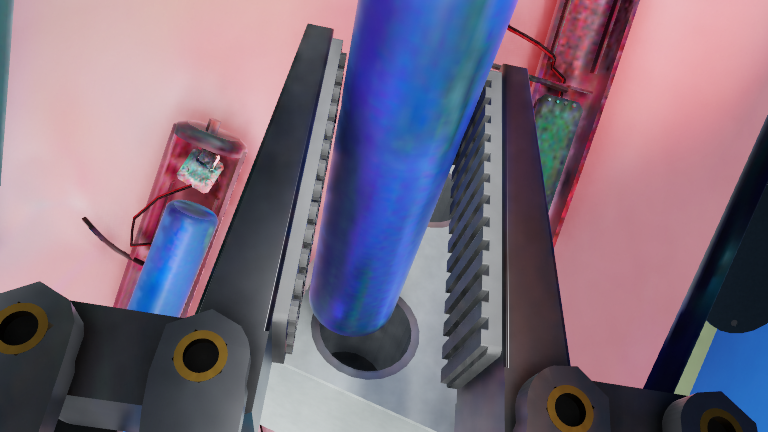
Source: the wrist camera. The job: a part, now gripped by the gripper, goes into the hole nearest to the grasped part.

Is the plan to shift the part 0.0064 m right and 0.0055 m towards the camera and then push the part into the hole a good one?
No. Tilt the part's back end 2° away from the camera, pivoting on its leading end. Then make that move, and slide it straight in.

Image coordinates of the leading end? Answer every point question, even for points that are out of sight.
(351, 301)

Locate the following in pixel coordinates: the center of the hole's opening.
(366, 327)

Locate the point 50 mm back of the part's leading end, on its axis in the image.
(383, 187)

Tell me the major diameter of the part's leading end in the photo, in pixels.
83 px

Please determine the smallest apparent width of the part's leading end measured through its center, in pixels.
71 px

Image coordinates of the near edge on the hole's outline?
(353, 368)

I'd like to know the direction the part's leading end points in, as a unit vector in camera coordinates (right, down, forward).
[-0.19, 0.62, 0.76]

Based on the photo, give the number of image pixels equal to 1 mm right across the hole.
3.5

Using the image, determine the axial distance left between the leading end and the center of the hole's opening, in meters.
0.0022 m

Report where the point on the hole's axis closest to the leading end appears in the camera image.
(367, 323)

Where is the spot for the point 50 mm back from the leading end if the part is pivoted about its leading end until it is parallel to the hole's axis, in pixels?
(386, 181)

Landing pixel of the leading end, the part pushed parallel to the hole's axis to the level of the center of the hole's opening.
(350, 305)
